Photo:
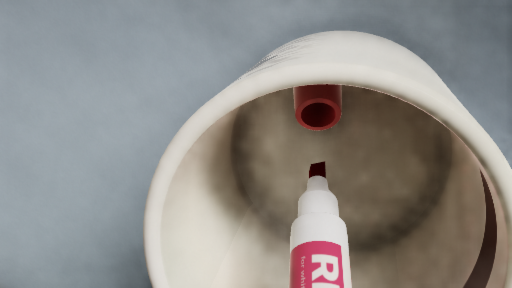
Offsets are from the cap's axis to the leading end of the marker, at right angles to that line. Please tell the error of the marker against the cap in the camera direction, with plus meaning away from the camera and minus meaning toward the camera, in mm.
-2 mm
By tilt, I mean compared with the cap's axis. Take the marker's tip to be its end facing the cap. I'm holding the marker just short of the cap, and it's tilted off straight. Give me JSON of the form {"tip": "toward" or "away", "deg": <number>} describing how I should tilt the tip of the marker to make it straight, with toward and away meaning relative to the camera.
{"tip": "toward", "deg": 2}
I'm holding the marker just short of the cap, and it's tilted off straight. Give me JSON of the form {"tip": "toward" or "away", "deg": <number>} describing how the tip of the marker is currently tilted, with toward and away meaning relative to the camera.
{"tip": "away", "deg": 2}
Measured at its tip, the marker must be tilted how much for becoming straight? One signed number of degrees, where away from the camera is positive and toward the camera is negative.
-2°
